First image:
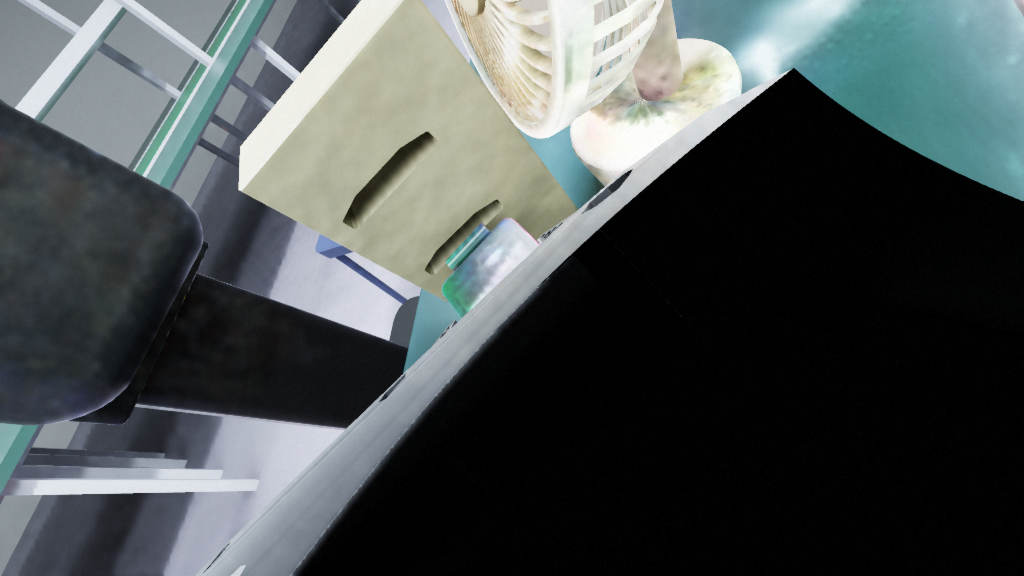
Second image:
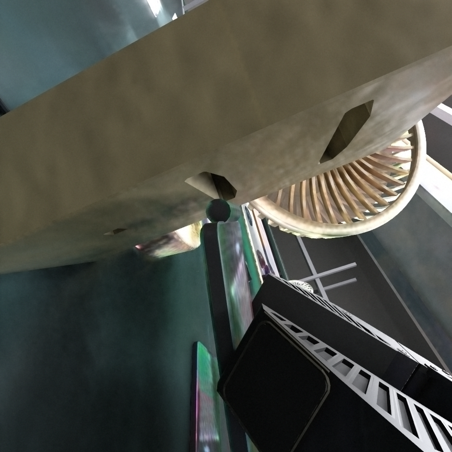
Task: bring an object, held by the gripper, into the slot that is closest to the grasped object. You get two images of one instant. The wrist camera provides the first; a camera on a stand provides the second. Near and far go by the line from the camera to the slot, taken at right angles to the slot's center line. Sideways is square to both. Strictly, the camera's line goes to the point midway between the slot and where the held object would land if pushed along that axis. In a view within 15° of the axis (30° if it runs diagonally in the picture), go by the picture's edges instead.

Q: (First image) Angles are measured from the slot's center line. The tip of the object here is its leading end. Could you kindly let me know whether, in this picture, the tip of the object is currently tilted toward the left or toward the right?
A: The tip is tilted toward the left.
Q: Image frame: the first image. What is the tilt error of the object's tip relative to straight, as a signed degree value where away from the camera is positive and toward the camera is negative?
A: -10.7°
